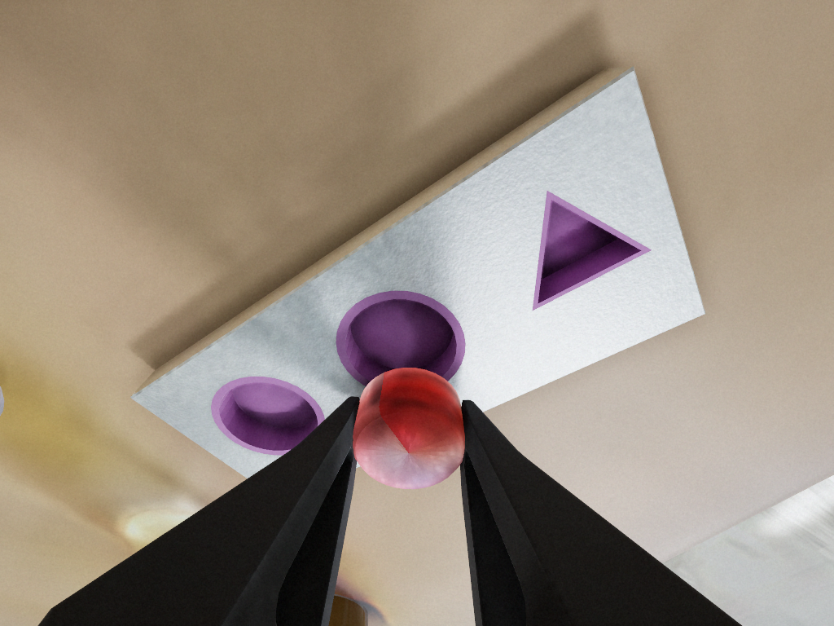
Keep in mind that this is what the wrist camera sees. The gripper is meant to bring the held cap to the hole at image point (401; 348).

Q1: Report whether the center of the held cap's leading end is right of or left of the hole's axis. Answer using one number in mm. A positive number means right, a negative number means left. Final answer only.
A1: 3.5

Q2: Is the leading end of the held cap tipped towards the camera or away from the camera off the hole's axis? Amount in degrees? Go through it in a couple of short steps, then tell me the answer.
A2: If it were straight, the held cap would be seen about 46° from end-on
It's seen about 42° from end-on
Its rear end leans 46 - 42 = 4° towards the camera, so its leading end points away from the camera
Answer: Away, 4 deg

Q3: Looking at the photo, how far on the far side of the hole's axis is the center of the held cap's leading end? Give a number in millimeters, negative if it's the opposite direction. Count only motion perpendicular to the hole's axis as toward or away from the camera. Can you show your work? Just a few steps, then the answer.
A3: Leading end at [410, 409], hole at [401, 348]
Gap along the axis ≈ 4.8 mm
Pushed straight in, it lands at [410, 398]
Its miss has a component of 50.4 px away from the camera
Scale that way ≈ 2.46 px/mm
Offset = 50.4 / 2.46 = 20.5 mm
Answer: 20.5

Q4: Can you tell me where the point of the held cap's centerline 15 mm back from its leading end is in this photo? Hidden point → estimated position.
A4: [409, 447]

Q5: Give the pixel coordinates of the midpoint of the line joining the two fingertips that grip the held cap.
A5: [410, 414]

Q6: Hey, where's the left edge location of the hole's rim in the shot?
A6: [344, 346]

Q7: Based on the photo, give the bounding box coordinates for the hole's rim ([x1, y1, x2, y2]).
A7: [345, 299, 456, 389]

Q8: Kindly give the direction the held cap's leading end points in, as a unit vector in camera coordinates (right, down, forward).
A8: [0.00, -0.46, 0.89]

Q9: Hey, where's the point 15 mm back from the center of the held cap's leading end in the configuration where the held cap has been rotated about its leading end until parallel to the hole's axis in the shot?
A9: [409, 449]
